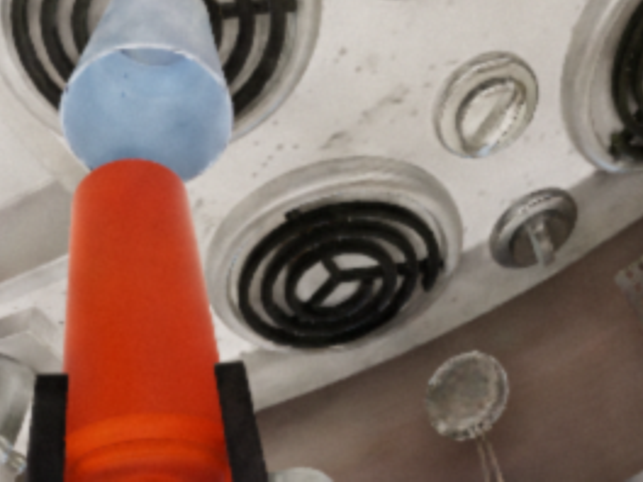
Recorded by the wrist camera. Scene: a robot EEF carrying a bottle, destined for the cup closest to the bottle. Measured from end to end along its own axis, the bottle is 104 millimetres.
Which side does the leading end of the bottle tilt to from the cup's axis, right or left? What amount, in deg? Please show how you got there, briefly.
Leading end at (130, 203)
50 mm back along its center line: (139, 339)
If it were straight, that would be at (112, 341)
The difference has a component of 27.0 px right
At about 4.47 px/mm, that's 27.0 / 4.47 = 6.0 mm
Its rear end leans asin(6.0 / 50) = 7° that way, so its leading end points left
Final answer: 7° left

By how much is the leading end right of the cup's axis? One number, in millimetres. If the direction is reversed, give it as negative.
-1.7

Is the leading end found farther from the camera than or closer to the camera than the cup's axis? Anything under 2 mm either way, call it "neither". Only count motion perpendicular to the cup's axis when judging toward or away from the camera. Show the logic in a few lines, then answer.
Leading end at (130, 203), cup at (145, 121)
Gap along the axis ≈ 7.7 mm
Pushed straight in, it lands at (132, 186)
Its miss has a component of 65.6 px farther from the camera
Scale that way ≈ 2.83 px/mm
Offset = 65.6 / 2.83 = 23.2 mm
Final answer: farther
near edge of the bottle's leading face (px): (135, 155)
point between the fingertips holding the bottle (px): (143, 384)
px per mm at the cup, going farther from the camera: 3.0
